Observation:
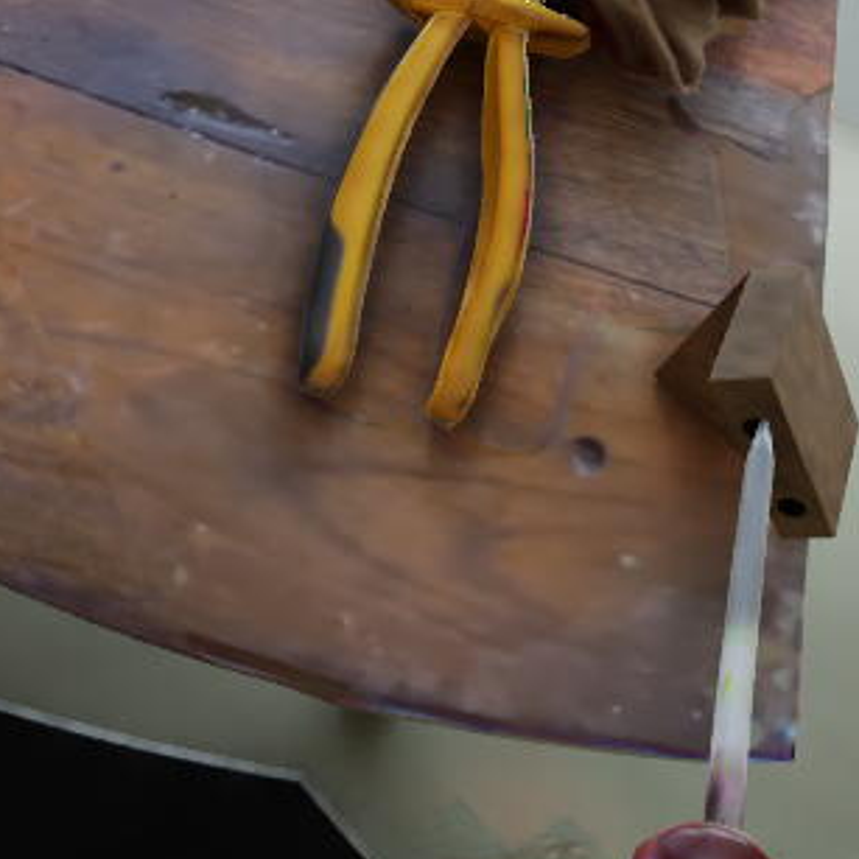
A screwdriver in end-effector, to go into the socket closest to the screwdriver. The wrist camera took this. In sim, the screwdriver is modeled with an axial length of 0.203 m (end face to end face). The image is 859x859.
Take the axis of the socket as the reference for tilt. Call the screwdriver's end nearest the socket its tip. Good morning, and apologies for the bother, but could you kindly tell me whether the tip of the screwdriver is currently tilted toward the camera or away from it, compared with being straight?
Away

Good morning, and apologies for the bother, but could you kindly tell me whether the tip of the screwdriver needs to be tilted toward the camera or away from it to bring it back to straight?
Toward

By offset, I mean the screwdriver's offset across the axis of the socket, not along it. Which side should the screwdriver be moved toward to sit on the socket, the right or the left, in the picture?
left

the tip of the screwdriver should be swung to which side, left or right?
right

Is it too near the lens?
Yes

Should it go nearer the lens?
No

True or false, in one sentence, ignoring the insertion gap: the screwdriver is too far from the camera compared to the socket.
False, it is not too far from the camera.
